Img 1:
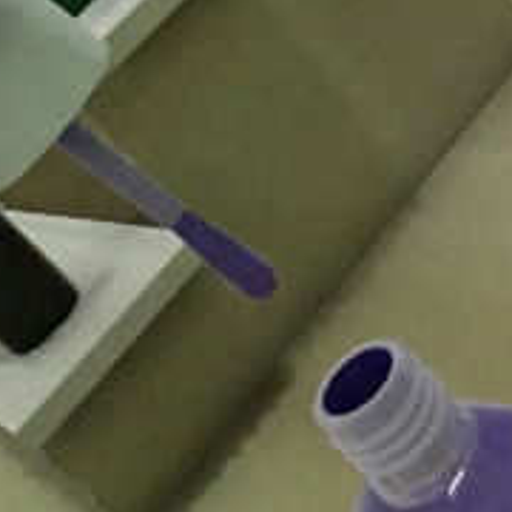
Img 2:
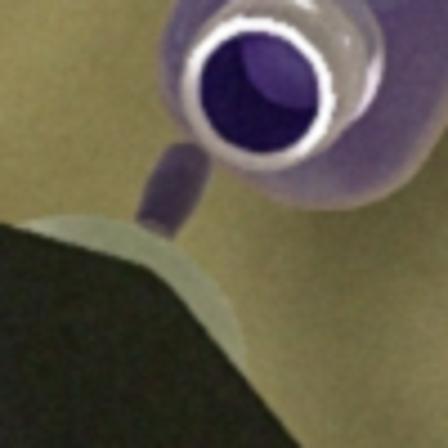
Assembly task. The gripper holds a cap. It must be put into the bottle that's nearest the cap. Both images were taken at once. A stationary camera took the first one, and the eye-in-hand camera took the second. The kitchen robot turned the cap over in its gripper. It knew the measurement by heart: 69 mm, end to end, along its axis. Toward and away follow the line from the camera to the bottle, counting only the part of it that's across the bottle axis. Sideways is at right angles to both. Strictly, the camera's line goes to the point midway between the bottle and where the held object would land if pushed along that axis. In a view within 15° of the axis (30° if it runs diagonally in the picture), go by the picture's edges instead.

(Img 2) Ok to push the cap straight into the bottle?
No. Swing the cap's back end 5° left and 6° up in the image, pivoting on its leading end. Then guide it straight in.
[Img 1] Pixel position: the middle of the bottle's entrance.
[356, 380]
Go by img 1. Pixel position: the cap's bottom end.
[268, 288]
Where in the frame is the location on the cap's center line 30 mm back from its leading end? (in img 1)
[28, 102]
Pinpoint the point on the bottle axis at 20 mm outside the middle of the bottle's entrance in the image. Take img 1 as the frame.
[234, 251]
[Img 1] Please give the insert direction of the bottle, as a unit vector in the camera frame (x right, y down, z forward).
[0.60, 0.70, 0.39]
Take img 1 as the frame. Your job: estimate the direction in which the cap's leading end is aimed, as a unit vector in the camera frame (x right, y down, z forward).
[0.70, 0.59, 0.40]
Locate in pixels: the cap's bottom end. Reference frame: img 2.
[188, 161]
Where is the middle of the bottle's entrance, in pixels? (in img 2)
[258, 93]
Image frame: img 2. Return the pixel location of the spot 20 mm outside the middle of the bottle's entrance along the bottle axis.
[180, 171]
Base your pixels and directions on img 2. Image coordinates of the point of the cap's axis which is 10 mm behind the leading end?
[157, 223]
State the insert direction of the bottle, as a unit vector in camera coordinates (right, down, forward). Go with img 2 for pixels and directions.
[0.20, -0.21, 0.96]
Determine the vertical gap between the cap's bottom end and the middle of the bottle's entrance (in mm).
13.8 mm
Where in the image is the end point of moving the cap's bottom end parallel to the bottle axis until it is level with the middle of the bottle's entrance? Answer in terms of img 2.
[241, 108]
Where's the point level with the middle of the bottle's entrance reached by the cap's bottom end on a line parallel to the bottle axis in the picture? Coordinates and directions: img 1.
[349, 374]
